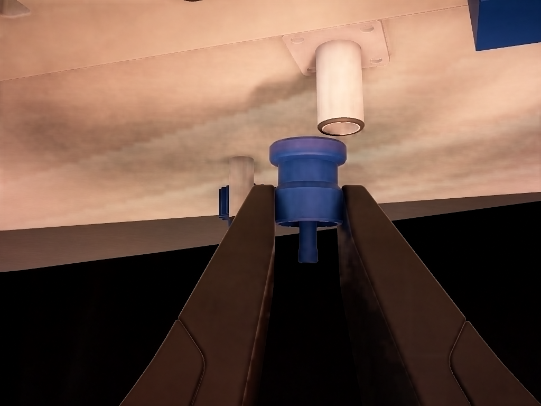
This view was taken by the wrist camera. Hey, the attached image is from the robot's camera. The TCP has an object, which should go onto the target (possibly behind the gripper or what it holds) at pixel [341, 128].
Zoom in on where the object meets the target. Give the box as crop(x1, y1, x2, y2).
crop(160, 40, 410, 290)
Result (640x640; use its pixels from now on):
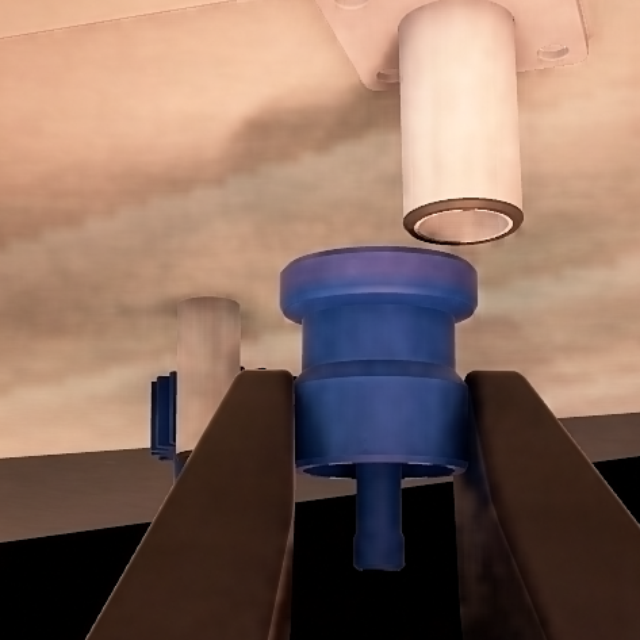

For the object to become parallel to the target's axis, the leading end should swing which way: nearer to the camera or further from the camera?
Further

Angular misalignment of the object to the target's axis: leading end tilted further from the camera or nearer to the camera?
Nearer

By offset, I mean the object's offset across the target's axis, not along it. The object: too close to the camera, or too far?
Too far

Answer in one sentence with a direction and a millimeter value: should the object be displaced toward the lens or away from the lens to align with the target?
It should be displaced 4.1 mm toward the lens.

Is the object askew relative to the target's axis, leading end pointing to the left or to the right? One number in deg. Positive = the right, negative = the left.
1.2
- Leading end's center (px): (378, 269)
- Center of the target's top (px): (463, 226)
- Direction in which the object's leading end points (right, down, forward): [0.01, -0.99, 0.14]
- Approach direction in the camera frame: [-0.01, -0.97, 0.22]
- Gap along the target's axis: 1.5 mm
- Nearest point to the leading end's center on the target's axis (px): (464, 247)
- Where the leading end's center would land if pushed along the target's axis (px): (377, 249)
